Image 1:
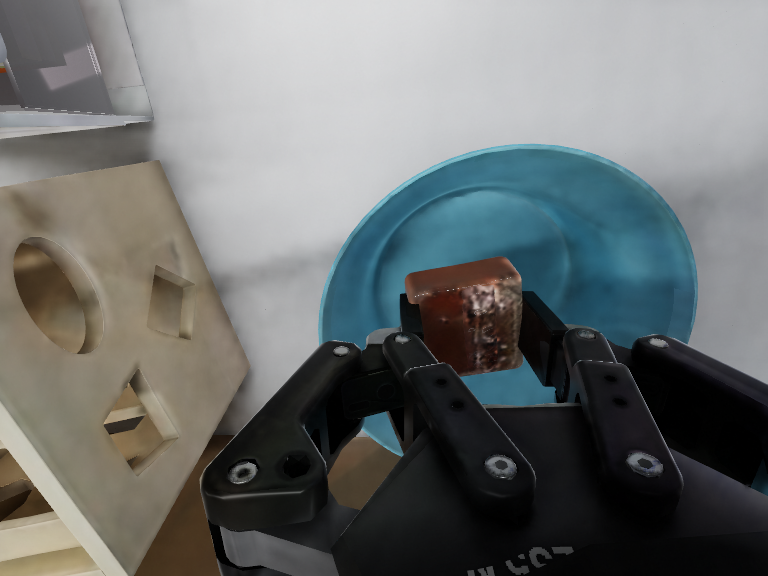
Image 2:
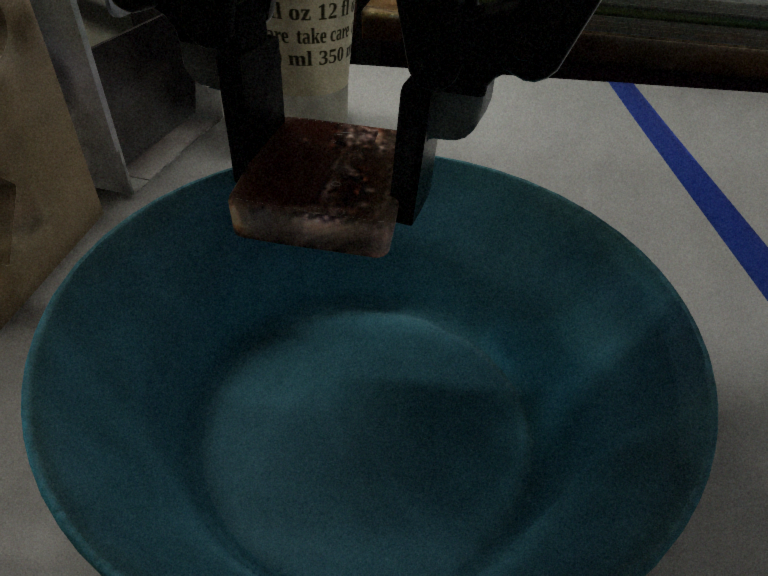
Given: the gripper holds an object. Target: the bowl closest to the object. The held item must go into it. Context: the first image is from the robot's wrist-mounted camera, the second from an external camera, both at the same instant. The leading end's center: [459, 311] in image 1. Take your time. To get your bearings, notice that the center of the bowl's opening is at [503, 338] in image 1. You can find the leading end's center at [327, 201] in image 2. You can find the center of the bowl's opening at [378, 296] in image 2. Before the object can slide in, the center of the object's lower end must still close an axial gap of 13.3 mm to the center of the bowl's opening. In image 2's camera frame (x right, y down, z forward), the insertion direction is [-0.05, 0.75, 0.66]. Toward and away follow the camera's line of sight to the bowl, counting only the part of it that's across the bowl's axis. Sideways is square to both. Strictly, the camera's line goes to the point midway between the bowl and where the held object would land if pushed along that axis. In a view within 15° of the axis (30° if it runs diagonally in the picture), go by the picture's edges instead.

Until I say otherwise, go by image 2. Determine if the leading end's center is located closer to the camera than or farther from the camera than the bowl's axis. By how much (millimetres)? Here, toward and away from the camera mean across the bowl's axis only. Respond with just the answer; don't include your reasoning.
Farther, 27.8 mm
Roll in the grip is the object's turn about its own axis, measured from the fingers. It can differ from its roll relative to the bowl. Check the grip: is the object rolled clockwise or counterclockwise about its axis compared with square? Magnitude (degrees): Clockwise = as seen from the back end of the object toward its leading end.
Counterclockwise, 9.1°
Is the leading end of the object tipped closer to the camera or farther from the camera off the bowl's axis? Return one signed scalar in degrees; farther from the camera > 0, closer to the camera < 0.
3.1
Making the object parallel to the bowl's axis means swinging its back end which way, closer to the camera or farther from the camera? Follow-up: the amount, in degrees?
Farther, 3.1°
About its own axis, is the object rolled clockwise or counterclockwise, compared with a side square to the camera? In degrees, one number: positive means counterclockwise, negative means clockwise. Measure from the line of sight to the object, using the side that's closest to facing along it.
-15.1
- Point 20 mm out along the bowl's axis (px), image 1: [515, 361]
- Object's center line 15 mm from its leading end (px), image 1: [465, 330]
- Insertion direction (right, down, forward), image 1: [0.01, -0.38, 0.92]
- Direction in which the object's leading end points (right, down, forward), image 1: [0.00, -0.43, 0.90]
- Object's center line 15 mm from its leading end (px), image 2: [325, 157]
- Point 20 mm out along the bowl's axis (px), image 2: [382, 239]
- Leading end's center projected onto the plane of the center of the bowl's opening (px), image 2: [328, 237]
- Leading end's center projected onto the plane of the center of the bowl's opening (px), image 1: [454, 299]
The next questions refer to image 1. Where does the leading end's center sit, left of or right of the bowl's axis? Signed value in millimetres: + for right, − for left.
-12.9
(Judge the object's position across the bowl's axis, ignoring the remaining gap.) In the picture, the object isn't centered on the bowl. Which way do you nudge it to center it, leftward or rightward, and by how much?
Rightward, 12.9 mm
